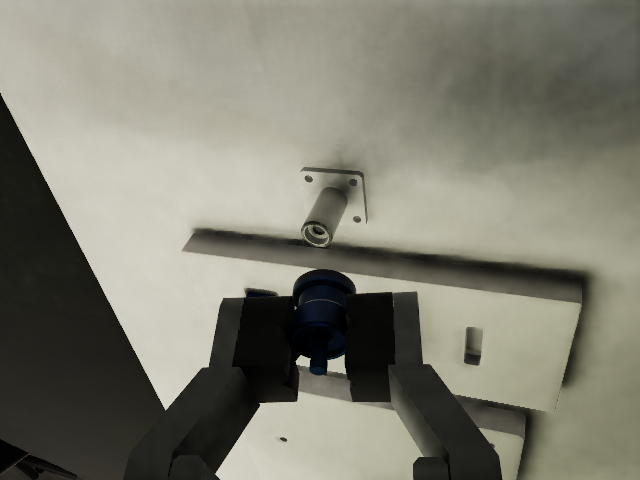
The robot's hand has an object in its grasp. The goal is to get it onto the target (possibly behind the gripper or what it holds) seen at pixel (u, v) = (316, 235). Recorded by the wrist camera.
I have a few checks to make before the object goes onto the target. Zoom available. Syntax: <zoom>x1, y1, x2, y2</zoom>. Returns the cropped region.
<zoom>210, 150, 470, 410</zoom>
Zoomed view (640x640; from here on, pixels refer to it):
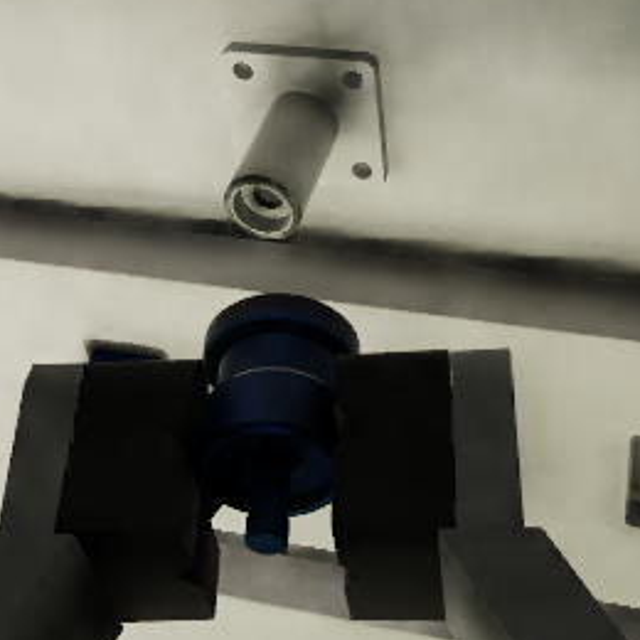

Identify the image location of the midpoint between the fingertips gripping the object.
(279, 379)

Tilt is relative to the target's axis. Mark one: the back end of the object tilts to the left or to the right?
right

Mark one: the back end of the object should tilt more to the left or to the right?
left

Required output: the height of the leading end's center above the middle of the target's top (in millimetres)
18.5 mm

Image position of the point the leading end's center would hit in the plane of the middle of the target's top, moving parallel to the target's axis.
(336, 214)

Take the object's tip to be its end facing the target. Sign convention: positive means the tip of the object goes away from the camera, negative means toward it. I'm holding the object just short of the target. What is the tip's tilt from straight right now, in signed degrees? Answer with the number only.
4.3

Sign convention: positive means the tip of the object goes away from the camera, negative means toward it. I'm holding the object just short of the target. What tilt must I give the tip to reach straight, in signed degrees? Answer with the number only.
-4.3

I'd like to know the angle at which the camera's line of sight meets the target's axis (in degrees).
45.2 degrees

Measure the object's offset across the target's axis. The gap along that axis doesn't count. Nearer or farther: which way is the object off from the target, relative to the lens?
Nearer

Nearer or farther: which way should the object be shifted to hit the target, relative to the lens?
Farther

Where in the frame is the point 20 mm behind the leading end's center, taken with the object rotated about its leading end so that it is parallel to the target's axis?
(210, 517)

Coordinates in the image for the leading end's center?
(282, 344)

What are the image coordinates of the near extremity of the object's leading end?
(305, 292)

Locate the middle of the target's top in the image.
(261, 210)
